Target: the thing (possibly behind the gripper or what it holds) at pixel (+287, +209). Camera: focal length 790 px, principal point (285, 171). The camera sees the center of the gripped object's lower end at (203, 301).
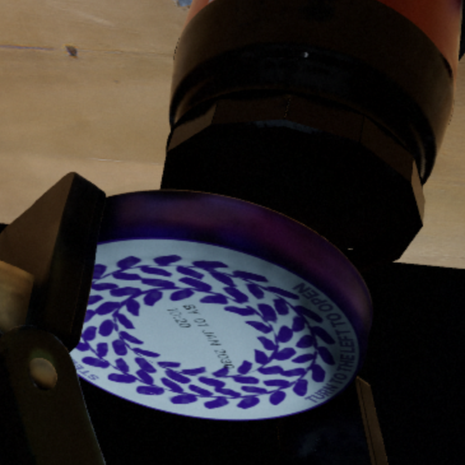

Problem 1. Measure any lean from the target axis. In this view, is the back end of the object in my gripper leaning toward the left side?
No
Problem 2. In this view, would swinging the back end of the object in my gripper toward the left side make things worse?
No
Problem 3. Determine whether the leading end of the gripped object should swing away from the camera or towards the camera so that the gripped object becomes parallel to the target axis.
towards
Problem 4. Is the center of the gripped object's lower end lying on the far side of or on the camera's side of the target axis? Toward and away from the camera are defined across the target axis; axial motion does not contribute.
camera's side
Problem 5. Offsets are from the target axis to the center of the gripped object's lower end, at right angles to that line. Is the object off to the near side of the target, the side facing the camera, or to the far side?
near
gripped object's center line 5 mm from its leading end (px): (198, 323)
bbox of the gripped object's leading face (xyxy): [36, 187, 371, 385]
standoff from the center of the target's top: 30.3 mm
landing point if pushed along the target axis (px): (236, 180)
